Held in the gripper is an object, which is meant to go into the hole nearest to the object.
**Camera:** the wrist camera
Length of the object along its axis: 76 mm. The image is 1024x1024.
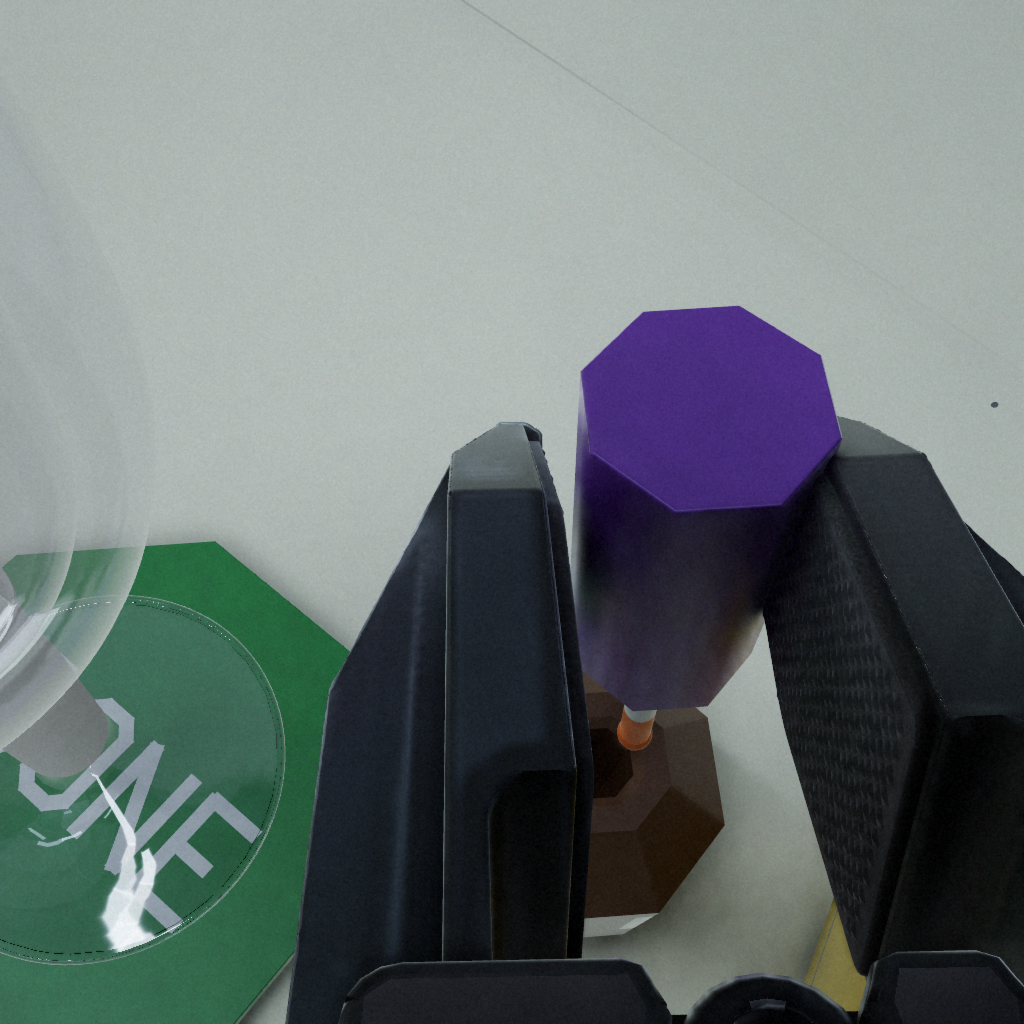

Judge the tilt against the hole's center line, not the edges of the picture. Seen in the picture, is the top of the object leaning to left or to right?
left
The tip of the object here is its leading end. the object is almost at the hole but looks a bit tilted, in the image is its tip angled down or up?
its tip is angled down.
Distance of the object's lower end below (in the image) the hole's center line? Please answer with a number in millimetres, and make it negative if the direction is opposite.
4.0
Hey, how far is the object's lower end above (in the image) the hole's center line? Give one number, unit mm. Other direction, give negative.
-4.0
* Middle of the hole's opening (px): x=598, y=760
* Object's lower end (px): x=633, y=738
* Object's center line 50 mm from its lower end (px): x=672, y=565
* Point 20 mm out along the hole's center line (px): x=620, y=726
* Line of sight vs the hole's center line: 16°
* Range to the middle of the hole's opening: 17.8 cm
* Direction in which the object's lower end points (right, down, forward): [0.02, 0.50, 0.87]
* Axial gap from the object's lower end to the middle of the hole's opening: 28.9 mm
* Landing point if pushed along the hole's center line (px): x=600, y=786
